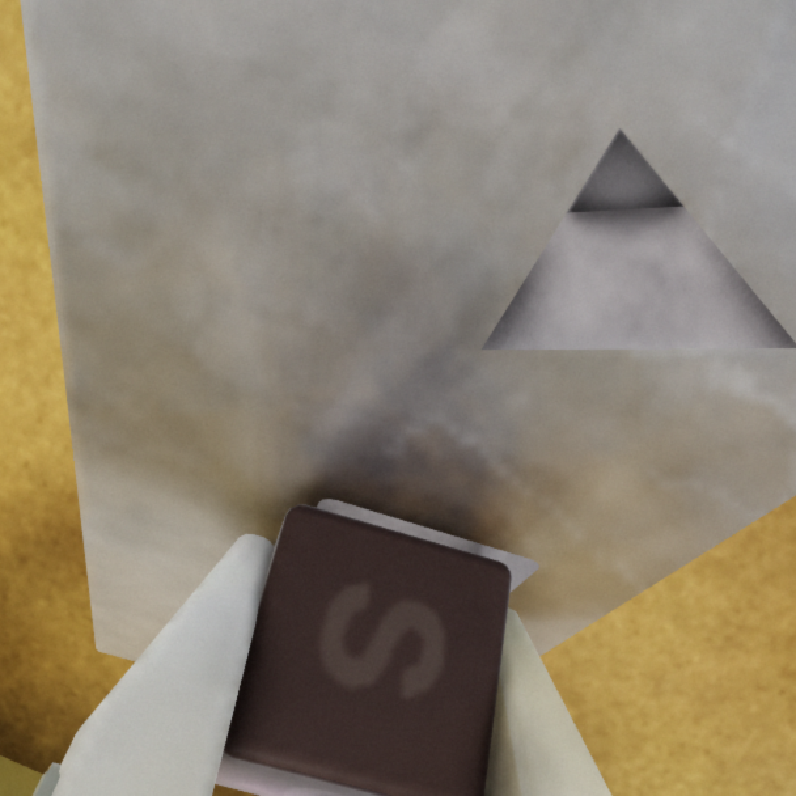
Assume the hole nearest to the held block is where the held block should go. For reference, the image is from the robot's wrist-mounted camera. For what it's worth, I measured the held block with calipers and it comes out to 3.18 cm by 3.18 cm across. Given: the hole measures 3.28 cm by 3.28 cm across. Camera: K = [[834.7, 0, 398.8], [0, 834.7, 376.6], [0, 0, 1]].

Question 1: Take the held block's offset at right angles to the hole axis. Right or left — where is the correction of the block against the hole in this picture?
Right
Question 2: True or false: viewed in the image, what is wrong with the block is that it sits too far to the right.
False
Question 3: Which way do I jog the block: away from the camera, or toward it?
away
